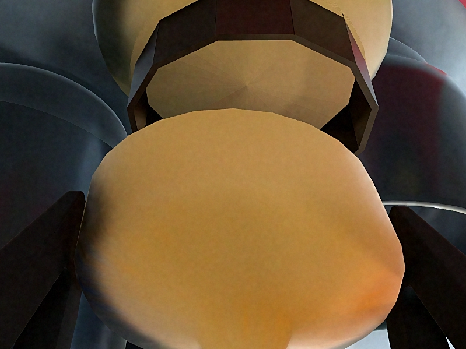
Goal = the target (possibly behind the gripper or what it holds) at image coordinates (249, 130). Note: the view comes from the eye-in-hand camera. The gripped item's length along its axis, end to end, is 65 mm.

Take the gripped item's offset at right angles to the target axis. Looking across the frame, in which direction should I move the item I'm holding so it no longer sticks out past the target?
To the right.
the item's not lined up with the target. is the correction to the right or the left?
to the right
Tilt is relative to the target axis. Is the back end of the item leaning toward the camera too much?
Yes
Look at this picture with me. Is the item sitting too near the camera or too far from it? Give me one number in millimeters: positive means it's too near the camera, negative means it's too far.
-8.7 mm
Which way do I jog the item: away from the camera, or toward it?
toward
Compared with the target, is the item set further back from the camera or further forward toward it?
Further back
